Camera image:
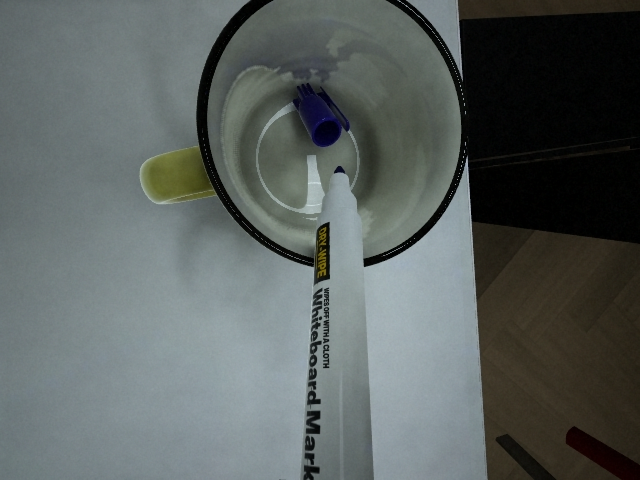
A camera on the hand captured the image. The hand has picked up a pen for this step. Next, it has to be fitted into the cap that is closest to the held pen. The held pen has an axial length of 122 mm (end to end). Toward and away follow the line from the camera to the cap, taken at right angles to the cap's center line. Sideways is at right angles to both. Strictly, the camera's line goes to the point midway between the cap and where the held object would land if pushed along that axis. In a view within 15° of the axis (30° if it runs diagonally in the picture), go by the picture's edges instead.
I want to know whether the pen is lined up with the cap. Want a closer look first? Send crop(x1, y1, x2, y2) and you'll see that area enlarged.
crop(260, 90, 410, 240)
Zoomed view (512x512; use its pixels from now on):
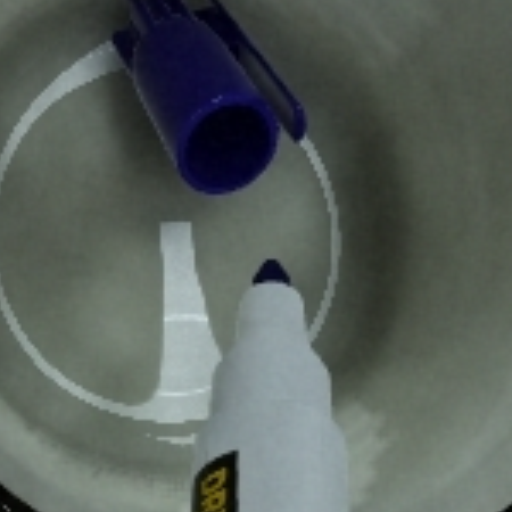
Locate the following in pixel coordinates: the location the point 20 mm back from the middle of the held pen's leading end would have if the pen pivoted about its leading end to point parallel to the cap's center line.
(340, 379)
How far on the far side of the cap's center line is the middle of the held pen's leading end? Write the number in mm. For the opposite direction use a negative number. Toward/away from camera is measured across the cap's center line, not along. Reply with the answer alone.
-9.8
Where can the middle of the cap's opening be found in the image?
(228, 147)
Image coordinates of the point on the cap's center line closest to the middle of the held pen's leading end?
(321, 298)
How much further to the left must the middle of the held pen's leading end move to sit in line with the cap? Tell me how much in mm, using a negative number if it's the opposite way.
-2.9
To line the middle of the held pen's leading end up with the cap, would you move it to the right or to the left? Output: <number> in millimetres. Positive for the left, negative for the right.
-2.9
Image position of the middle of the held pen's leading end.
(271, 263)
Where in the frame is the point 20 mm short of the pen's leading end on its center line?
(270, 388)
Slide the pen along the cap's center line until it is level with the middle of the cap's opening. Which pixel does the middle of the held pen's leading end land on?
(180, 108)
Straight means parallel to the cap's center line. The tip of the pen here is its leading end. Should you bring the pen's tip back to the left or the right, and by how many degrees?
The left, 19°
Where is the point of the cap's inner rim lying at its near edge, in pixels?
(208, 113)
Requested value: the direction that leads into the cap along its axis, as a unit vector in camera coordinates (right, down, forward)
[-0.32, -0.76, 0.57]
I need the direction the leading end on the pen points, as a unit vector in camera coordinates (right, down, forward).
[0.05, -0.81, 0.59]
